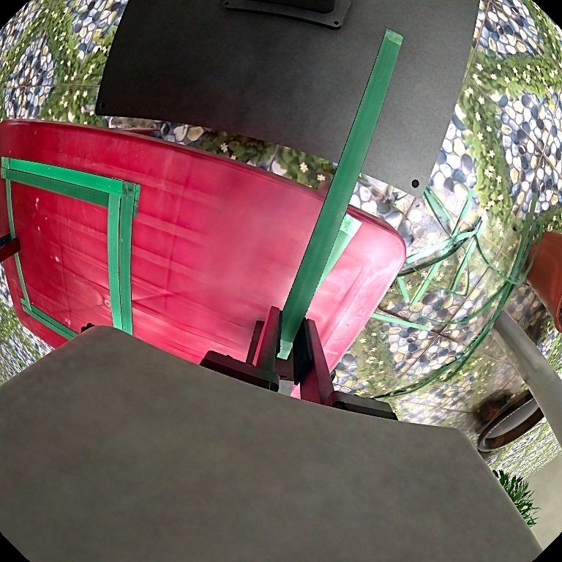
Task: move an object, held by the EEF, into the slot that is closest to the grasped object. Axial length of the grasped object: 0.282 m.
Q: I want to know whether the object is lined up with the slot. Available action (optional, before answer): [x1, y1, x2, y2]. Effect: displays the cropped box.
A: [230, 280, 360, 410]
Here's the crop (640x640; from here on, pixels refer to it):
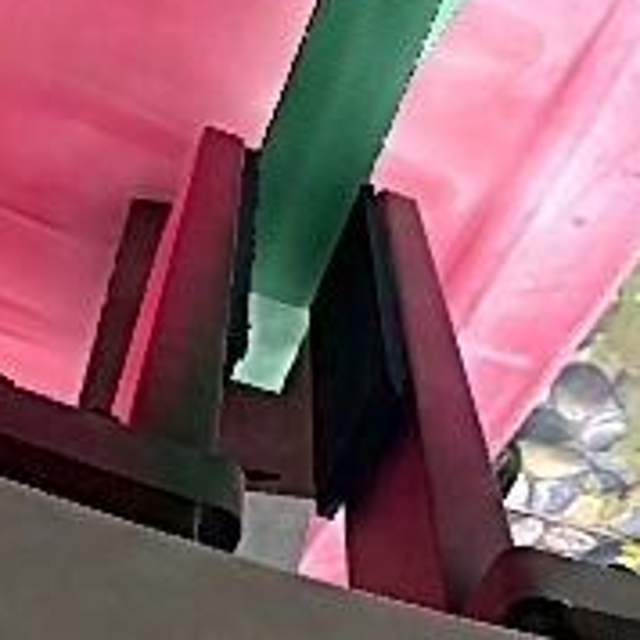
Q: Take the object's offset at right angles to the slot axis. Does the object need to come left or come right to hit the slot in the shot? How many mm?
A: Right, 2.2 mm
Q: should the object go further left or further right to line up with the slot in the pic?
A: further right
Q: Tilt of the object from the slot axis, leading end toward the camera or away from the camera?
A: Toward
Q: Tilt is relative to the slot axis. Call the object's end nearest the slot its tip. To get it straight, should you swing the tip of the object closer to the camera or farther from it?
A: farther
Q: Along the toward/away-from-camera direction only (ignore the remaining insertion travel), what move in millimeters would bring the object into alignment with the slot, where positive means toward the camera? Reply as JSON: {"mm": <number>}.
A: {"mm": -3.6}
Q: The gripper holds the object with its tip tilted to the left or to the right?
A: The tip is tilted to the left.
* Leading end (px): (229,376)
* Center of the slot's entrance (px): (230,472)
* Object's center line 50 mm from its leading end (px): (356,61)
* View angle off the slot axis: 40°
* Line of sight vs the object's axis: 64°
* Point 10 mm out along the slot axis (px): (236,431)
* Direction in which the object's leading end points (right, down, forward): [-0.35, 0.92, 0.18]
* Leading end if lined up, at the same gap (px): (246,361)
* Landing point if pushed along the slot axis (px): (214,486)
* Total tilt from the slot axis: 22°
